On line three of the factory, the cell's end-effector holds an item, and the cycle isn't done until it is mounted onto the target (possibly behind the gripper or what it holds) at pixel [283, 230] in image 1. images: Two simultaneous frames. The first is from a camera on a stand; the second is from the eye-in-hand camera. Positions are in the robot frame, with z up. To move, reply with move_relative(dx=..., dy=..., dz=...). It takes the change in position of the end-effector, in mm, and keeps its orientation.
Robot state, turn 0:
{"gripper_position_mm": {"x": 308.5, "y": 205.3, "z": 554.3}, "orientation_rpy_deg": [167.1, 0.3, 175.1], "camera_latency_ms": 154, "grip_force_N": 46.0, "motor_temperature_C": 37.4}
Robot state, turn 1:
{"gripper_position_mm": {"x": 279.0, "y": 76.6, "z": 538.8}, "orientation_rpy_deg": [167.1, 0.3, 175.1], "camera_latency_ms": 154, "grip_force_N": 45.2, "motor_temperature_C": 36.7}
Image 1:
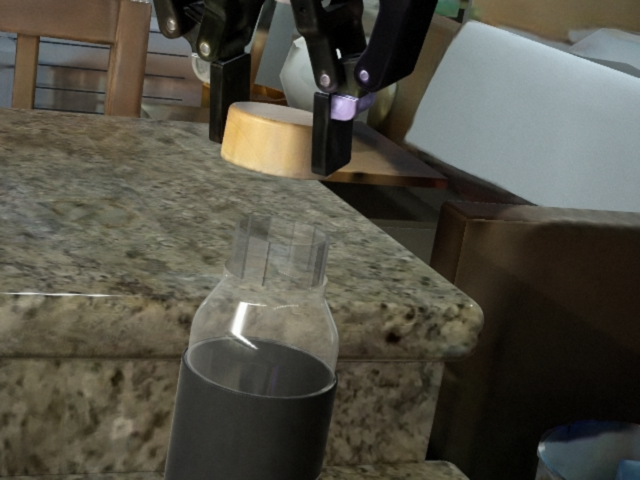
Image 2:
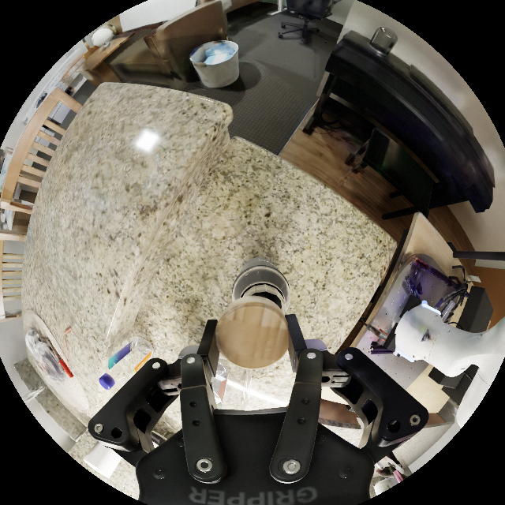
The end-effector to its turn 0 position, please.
move_relative(dx=29.5, dy=128.7, dz=15.5)
